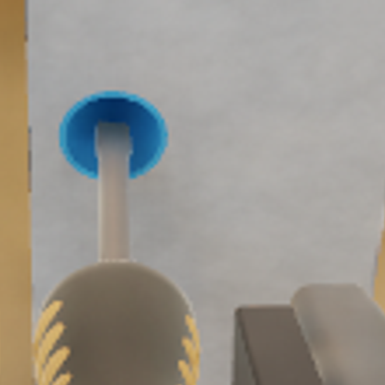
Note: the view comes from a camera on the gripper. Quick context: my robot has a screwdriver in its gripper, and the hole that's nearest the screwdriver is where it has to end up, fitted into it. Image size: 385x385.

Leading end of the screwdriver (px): [113, 125]
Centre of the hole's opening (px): [113, 137]
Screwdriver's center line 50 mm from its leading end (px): [119, 383]
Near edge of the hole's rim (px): [113, 96]
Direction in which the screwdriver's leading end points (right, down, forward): [0.01, -0.53, 0.85]
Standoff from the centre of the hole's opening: 0.8 mm
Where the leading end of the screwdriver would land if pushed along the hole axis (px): [113, 121]
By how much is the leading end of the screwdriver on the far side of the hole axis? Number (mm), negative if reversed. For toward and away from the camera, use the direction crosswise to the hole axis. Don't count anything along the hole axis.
-2.0
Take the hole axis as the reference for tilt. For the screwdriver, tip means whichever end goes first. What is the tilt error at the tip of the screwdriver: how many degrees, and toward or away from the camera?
11.5° away from the camera
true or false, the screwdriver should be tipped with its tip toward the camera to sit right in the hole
true
